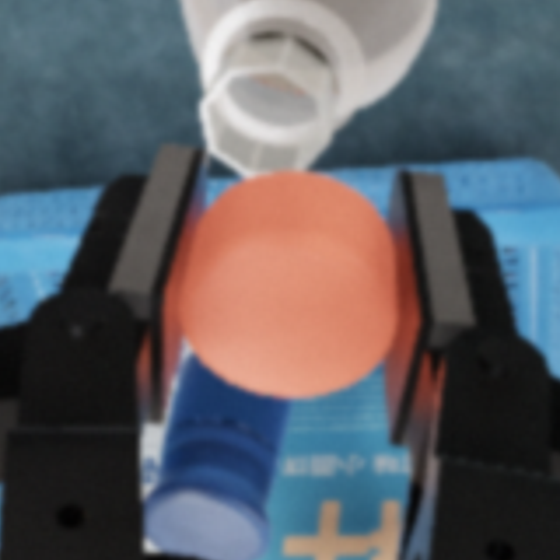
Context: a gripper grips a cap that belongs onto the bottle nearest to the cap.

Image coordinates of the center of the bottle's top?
(264, 124)

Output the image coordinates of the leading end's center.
(293, 251)

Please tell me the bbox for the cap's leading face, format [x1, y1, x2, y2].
[195, 166, 393, 326]

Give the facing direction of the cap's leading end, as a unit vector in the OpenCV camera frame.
[0.02, -0.57, 0.82]

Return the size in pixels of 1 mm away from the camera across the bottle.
4.9

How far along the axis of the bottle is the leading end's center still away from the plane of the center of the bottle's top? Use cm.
3.4 cm

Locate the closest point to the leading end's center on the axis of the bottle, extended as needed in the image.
(231, 235)

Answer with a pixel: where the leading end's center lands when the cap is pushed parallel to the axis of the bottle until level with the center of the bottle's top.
(316, 138)
